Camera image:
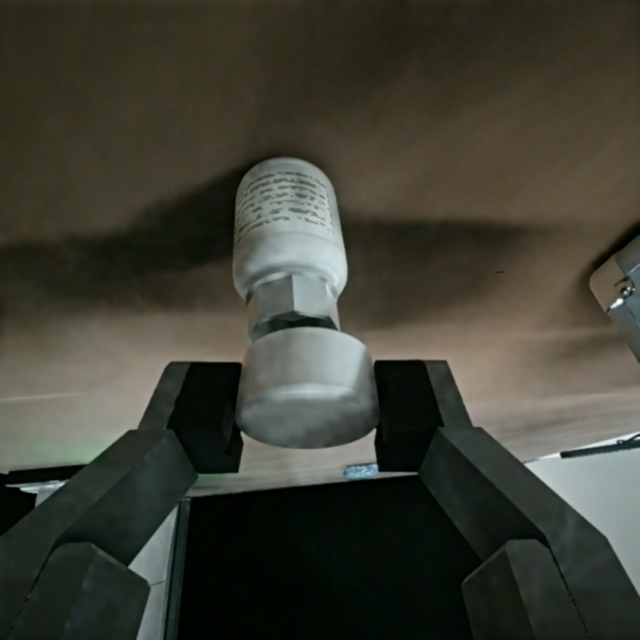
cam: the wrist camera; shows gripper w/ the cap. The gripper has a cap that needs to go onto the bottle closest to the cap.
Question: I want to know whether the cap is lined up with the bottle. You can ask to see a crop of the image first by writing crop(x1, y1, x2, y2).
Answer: crop(200, 250, 430, 480)
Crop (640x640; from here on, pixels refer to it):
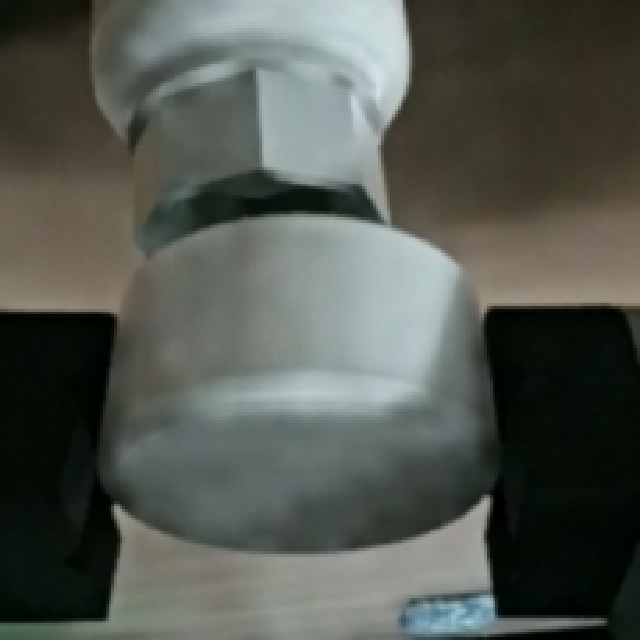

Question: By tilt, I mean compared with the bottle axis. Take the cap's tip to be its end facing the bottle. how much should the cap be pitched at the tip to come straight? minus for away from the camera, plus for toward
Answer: +9.4°

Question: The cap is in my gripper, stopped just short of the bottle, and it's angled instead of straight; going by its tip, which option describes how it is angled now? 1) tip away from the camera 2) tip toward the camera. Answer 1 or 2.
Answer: 1

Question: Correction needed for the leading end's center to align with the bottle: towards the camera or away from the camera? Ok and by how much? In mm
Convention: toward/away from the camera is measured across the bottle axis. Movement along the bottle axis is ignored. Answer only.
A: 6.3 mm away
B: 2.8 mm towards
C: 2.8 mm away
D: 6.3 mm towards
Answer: A

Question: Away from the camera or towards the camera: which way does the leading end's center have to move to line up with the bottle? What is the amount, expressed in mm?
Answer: away, 6.3 mm

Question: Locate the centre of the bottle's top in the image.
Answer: [263, 236]

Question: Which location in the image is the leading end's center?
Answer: [300, 322]

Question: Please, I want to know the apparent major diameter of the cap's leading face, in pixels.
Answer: 361 px

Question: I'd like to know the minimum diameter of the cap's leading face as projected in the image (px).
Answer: 194 px

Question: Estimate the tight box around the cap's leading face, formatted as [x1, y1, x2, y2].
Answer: [119, 211, 479, 405]

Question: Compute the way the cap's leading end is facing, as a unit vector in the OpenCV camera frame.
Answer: [-0.02, -0.77, 0.64]

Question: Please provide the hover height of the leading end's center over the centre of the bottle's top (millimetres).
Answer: 11.7 mm

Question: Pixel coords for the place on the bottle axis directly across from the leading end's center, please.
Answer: [270, 353]

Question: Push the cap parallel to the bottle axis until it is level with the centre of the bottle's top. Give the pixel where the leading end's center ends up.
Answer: [291, 201]
